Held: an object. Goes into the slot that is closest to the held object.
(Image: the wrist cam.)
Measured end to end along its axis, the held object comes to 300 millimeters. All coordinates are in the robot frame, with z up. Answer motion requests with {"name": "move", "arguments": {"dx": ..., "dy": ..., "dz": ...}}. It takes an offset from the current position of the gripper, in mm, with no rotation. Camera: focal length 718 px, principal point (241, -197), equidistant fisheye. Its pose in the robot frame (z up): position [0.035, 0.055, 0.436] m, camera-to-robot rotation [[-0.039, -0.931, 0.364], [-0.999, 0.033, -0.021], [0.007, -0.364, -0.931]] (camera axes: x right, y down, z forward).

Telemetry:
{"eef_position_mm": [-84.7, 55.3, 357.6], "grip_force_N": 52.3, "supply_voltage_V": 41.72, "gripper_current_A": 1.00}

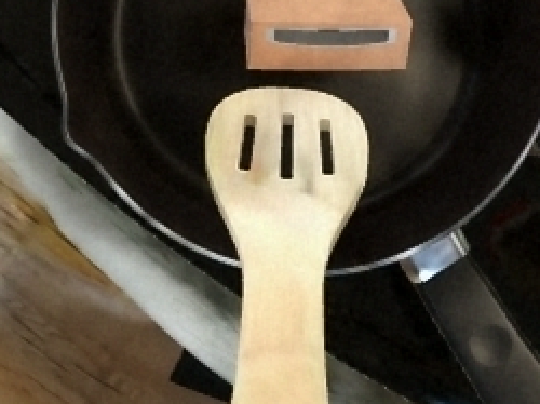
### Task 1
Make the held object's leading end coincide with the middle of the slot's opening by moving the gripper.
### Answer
{"name": "move", "arguments": {"dx": 21.8, "dy": -17.8, "dz": 9.3}}
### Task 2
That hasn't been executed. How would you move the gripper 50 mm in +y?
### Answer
{"name": "move", "arguments": {"dx": 0.0, "dy": 50.0, "dz": 0.0}}
